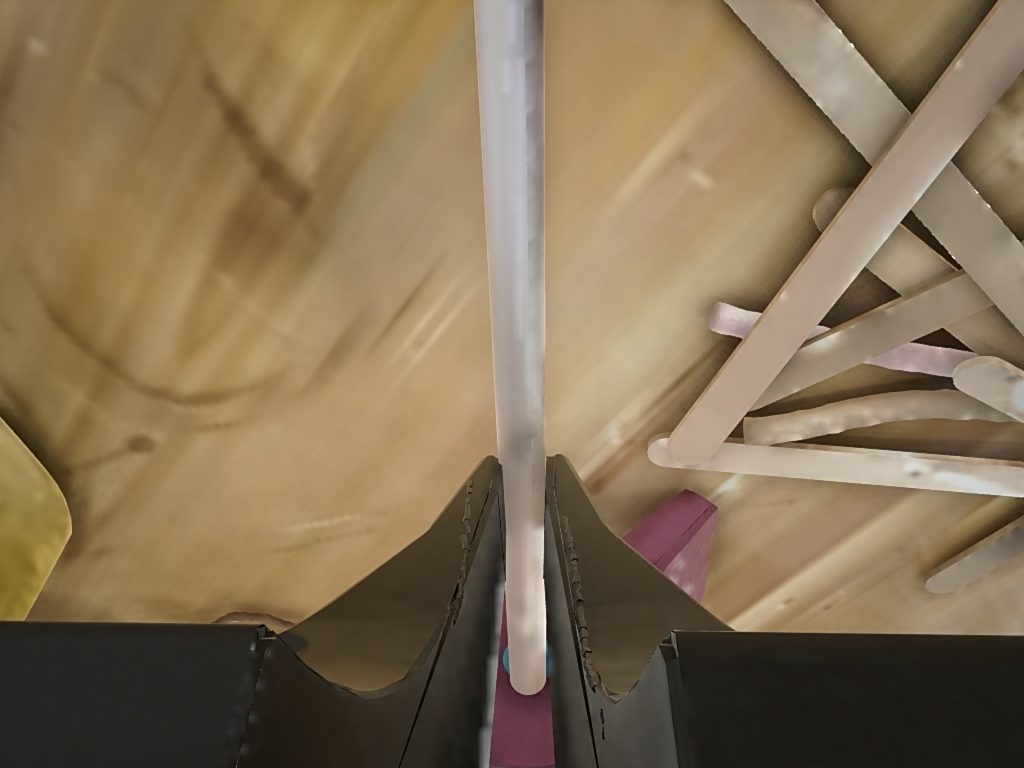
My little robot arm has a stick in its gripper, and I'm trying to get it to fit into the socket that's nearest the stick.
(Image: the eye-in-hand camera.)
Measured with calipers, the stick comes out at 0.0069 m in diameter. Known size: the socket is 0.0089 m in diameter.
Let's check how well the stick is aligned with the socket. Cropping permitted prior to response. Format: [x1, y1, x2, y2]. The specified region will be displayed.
[410, 558, 620, 768]
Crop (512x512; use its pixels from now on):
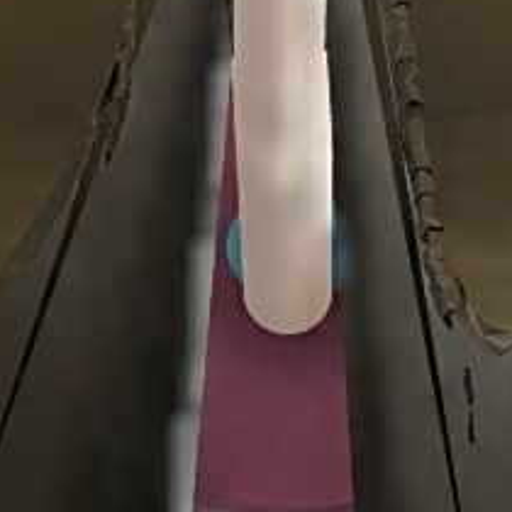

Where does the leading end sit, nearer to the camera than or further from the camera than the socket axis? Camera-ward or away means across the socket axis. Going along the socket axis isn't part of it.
nearer

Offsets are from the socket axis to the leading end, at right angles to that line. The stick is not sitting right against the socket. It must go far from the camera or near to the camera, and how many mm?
Far from the camera, by 6 mm.

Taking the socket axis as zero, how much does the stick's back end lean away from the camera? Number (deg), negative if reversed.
-4

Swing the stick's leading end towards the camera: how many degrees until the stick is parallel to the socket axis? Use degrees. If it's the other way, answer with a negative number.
4
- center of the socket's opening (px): (292, 244)
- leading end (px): (287, 295)
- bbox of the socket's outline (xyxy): [238, 198, 347, 292]
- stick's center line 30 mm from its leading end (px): (281, 82)
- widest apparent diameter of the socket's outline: 109 px
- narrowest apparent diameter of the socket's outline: 94 px
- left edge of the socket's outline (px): (238, 246)
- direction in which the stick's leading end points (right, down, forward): [0.03, 0.72, 0.70]
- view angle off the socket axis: 34°
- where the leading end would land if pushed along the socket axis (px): (288, 311)
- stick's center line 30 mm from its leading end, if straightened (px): (280, 58)
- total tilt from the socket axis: 4°
